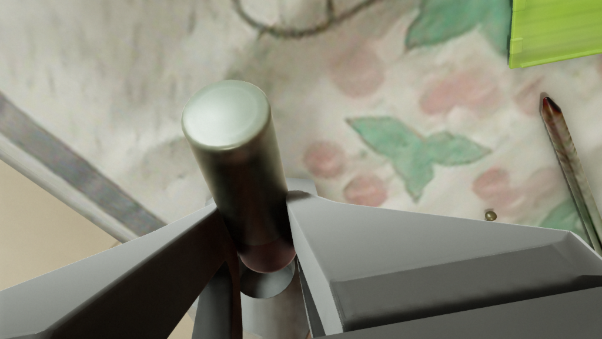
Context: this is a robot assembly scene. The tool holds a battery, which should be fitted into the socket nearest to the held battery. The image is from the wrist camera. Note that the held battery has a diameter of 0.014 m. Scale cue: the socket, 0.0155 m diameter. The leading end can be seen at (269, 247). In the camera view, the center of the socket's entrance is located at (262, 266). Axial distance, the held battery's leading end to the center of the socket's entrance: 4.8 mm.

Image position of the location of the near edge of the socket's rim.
(268, 297)
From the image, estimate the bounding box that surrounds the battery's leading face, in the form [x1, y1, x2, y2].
[241, 222, 297, 274]
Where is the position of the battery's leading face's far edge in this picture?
(264, 223)
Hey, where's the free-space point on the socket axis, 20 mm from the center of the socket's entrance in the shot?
(254, 229)
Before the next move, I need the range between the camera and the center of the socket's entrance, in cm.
12.6 cm
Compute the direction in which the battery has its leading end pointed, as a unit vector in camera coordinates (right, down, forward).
[0.09, 0.54, 0.83]
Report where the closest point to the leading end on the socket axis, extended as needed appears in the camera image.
(260, 258)
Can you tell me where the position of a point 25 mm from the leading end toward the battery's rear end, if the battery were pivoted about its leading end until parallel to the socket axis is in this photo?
(259, 193)
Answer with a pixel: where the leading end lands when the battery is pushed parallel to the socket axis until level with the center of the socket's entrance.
(270, 256)
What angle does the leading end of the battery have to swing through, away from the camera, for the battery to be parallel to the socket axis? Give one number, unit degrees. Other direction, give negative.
1
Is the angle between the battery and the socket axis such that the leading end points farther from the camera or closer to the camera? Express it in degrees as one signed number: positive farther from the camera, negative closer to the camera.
-1
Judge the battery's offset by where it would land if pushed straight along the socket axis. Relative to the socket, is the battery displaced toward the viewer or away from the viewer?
Away from the viewer
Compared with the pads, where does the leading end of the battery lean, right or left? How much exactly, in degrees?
0°
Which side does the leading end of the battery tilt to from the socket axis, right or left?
right
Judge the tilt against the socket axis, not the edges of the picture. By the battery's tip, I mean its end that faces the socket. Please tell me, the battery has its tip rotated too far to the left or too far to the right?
Too far to the right.
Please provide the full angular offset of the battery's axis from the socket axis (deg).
3
